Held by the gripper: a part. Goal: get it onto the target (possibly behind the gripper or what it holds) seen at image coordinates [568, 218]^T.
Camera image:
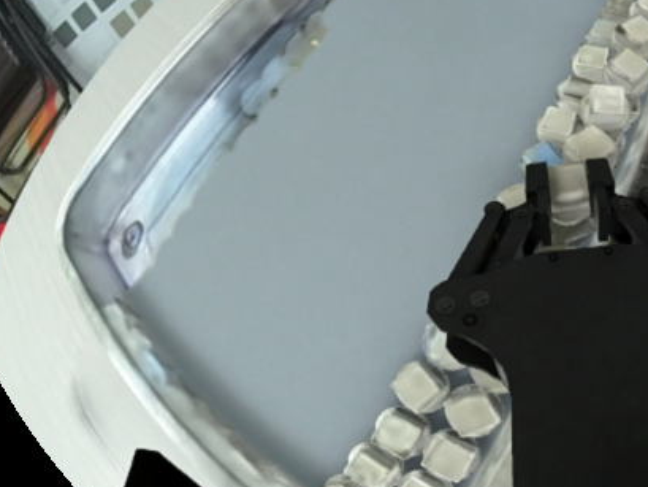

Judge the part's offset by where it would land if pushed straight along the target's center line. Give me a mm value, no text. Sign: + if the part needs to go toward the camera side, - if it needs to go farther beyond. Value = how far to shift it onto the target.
2
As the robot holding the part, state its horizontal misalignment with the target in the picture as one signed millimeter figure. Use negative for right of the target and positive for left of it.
+2 mm
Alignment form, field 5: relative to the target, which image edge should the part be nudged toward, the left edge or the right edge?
Right edge
